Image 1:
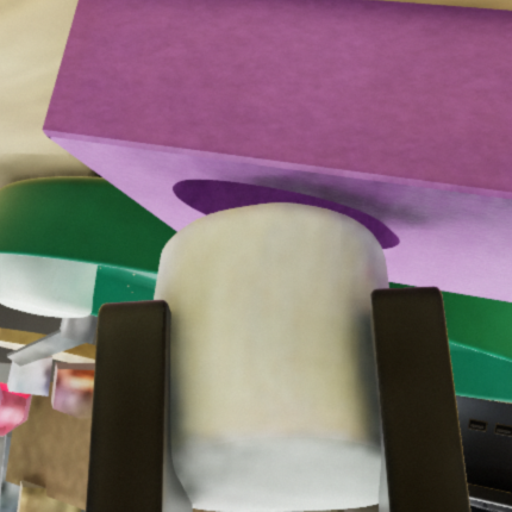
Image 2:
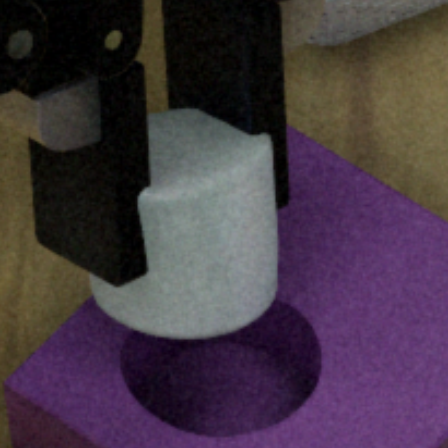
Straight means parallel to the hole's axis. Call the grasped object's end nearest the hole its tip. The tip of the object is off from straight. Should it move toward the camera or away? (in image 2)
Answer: away
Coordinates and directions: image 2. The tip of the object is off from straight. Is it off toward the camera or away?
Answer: toward
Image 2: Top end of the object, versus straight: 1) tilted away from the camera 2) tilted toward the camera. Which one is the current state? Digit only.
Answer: 1
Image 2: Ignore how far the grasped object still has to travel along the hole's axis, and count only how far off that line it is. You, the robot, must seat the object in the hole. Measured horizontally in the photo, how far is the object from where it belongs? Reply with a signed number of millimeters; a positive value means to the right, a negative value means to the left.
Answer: -4.9 mm
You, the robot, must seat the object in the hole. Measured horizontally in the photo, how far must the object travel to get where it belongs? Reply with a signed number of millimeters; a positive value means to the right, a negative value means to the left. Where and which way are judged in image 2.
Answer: +4.9 mm
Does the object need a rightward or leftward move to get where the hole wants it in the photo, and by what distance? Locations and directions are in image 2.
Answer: Rightward, 4.9 mm
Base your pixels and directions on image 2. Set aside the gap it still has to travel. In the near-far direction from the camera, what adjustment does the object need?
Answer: Move it nearer the camera.
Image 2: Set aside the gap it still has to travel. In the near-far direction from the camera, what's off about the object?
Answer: It's too far from the camera.
